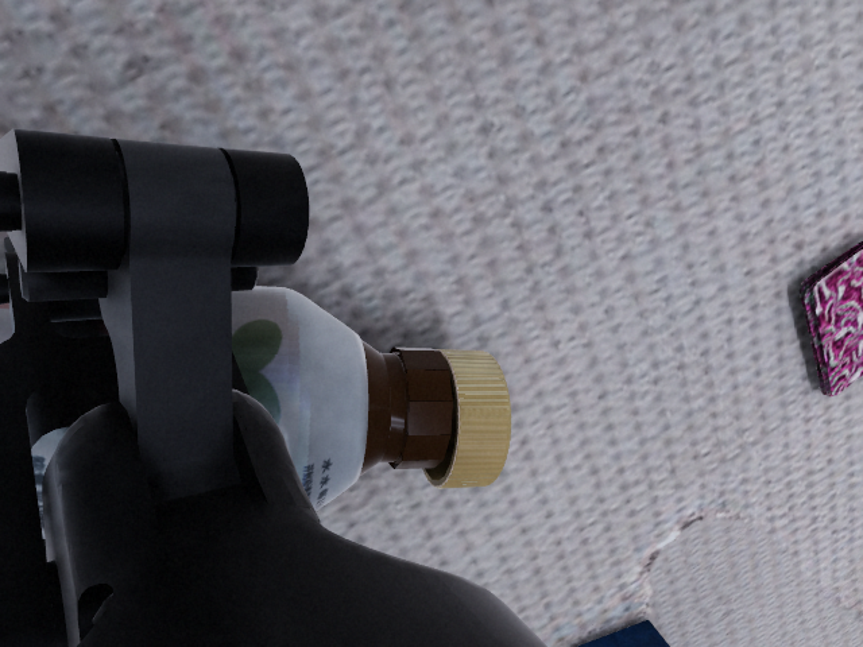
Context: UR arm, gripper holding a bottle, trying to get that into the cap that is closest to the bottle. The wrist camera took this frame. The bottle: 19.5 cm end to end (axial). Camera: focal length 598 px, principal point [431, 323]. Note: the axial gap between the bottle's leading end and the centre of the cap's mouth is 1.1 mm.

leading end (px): [432, 407]
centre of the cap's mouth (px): [434, 417]
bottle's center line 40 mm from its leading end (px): [283, 407]
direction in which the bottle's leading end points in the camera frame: [0.95, 0.04, 0.30]
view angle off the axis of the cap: 71 degrees
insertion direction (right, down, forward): [0.95, 0.05, 0.31]
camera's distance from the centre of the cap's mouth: 16.8 cm
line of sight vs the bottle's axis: 72 degrees
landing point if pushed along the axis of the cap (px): [436, 407]
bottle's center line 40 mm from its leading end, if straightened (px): [283, 406]
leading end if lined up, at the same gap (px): [430, 417]
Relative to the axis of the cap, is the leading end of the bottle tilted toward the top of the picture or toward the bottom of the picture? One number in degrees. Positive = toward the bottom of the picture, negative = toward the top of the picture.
0
